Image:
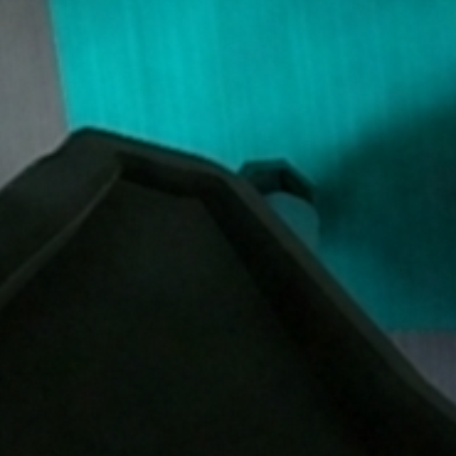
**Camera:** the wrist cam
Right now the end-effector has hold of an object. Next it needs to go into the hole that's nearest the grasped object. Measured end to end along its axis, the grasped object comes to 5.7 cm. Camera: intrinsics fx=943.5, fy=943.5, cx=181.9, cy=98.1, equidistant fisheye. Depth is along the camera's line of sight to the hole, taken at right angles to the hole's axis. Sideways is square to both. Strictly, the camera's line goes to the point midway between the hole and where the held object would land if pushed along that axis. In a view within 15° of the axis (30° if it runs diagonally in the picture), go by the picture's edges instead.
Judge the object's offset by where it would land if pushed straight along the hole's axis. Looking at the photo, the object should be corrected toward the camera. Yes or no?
No

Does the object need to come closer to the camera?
No.

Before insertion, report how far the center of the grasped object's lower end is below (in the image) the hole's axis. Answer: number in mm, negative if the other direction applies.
2.4

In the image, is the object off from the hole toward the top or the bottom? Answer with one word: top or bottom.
bottom

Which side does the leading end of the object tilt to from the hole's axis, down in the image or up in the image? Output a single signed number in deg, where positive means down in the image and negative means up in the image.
1

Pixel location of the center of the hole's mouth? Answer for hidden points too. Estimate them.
[271, 211]

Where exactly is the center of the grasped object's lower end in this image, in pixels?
[297, 221]

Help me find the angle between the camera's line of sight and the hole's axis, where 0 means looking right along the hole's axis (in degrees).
29°

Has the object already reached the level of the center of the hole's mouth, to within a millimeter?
Yes

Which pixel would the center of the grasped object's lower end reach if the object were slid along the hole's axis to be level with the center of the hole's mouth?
[299, 220]
